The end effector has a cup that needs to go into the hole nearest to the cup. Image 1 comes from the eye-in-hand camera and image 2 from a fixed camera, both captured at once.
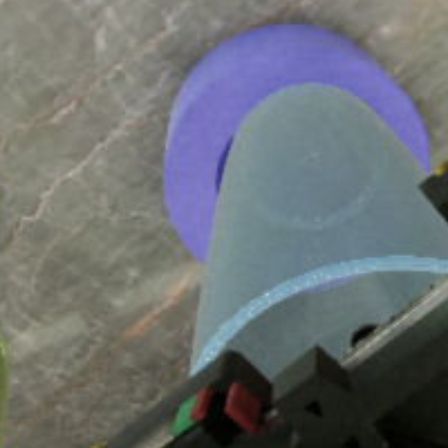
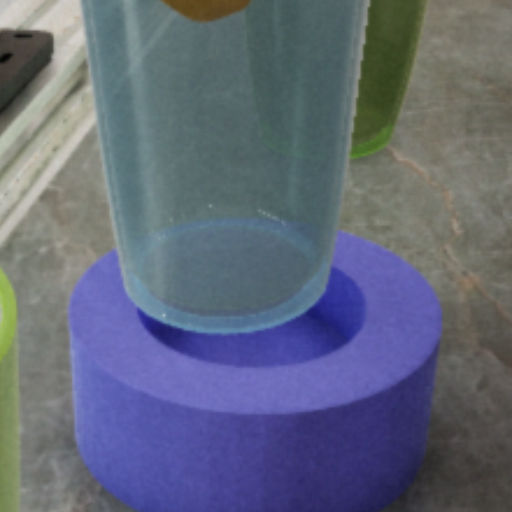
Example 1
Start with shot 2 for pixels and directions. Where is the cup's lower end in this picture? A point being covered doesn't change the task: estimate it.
(224,276)

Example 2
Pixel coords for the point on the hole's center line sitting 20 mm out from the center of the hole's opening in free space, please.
(252,247)

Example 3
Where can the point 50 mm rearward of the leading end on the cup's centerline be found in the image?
(223,136)

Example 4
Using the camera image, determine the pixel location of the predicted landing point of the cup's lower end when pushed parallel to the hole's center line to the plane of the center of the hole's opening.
(224,286)

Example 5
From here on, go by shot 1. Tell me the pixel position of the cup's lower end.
(309,158)

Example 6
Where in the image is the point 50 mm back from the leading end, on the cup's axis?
(324,219)

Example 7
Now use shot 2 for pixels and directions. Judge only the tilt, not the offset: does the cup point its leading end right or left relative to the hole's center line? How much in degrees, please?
Right, 1°

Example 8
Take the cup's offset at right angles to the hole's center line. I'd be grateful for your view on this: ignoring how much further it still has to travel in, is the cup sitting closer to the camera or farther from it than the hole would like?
farther

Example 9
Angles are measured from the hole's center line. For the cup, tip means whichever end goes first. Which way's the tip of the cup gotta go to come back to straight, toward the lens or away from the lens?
Toward

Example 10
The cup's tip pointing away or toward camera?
away

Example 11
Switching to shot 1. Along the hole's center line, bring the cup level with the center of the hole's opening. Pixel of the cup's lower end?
(308,154)

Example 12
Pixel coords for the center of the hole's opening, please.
(300,182)

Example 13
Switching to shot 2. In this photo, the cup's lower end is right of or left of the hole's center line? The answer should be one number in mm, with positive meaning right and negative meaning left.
-8

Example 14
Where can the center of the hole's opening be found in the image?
(250,303)
